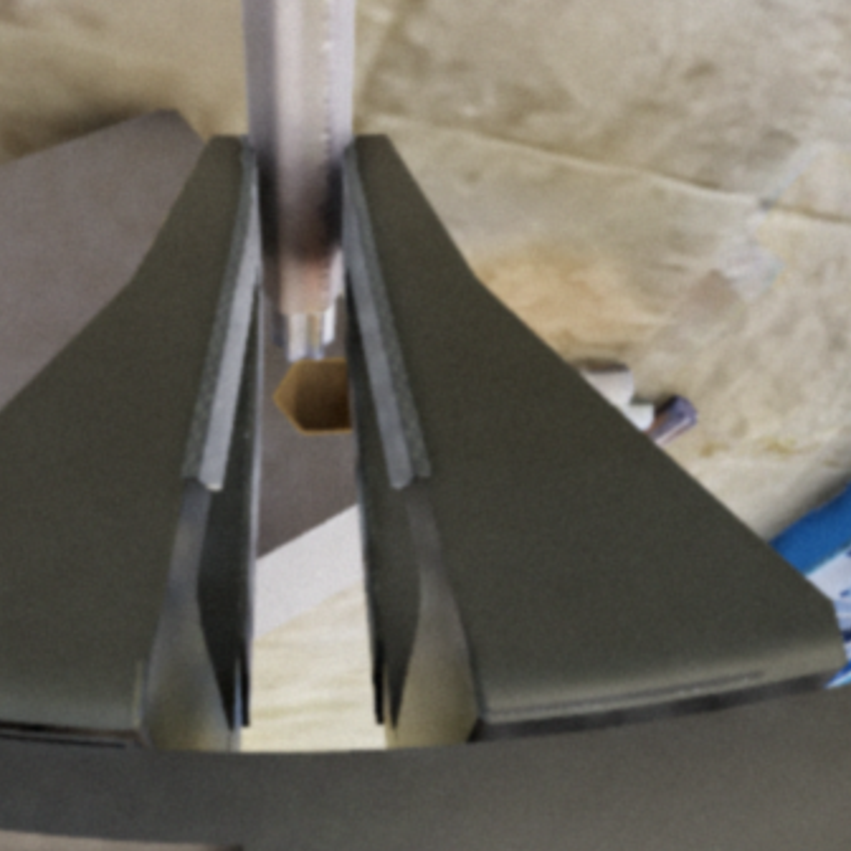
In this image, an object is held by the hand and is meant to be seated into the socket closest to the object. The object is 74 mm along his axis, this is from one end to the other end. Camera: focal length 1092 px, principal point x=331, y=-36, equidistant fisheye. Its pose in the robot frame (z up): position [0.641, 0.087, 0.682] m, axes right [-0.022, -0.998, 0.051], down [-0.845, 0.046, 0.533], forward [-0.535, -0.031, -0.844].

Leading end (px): x=303, y=340
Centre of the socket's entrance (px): x=326, y=395
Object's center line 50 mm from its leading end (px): x=298, y=64
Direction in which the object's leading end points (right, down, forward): [-0.01, 0.80, 0.60]
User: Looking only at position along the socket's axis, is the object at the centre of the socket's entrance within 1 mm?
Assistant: No
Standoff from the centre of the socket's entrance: 2.16 cm
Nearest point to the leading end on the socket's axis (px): x=335, y=305
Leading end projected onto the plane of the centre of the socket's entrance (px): x=297, y=428
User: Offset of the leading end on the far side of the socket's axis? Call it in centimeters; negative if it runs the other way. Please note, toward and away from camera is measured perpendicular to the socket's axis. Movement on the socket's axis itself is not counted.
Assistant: -0.66
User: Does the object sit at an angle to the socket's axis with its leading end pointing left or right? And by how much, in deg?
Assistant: Right, 3°
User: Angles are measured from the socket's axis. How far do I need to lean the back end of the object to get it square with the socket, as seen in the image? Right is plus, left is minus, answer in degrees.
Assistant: 3°
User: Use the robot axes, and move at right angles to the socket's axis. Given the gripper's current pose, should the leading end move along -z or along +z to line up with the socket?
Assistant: -z
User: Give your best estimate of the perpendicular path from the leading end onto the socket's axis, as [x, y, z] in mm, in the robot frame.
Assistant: [-0.4, -4.6, -6.2]
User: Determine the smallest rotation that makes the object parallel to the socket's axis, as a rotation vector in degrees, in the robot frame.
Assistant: [0, 5, -3]
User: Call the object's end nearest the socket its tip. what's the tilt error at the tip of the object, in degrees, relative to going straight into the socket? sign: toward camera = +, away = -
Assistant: -5°
